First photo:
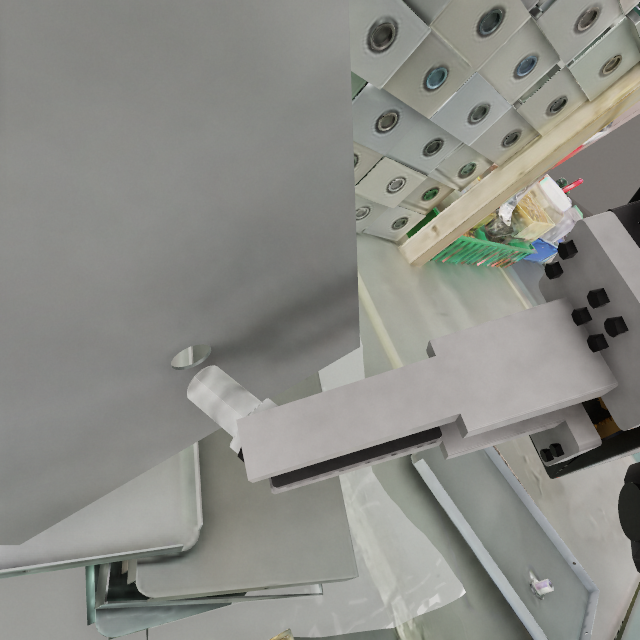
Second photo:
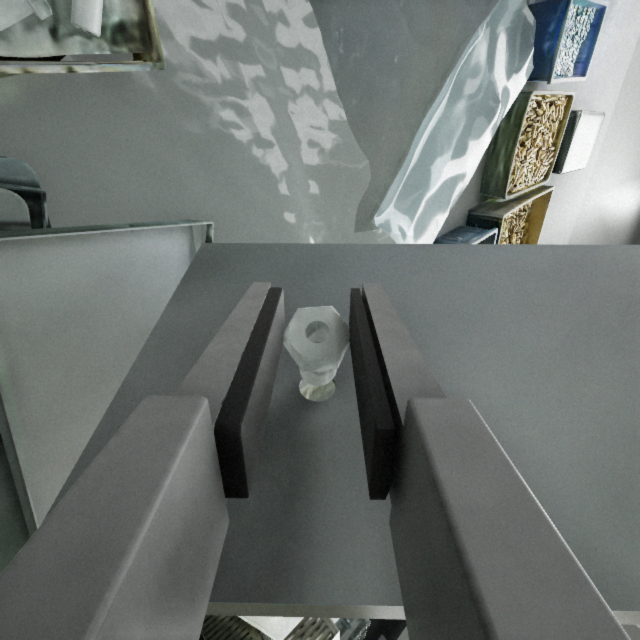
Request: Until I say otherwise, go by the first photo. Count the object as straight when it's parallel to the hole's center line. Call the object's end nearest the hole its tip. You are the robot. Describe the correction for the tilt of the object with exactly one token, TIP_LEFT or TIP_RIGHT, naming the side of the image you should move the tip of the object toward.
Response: TIP_RIGHT
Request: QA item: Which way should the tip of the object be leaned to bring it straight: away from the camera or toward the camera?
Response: The tip should be leaned 4° toward the camera.
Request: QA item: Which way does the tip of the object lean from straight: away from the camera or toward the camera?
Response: The tip leans 4° away from the camera.
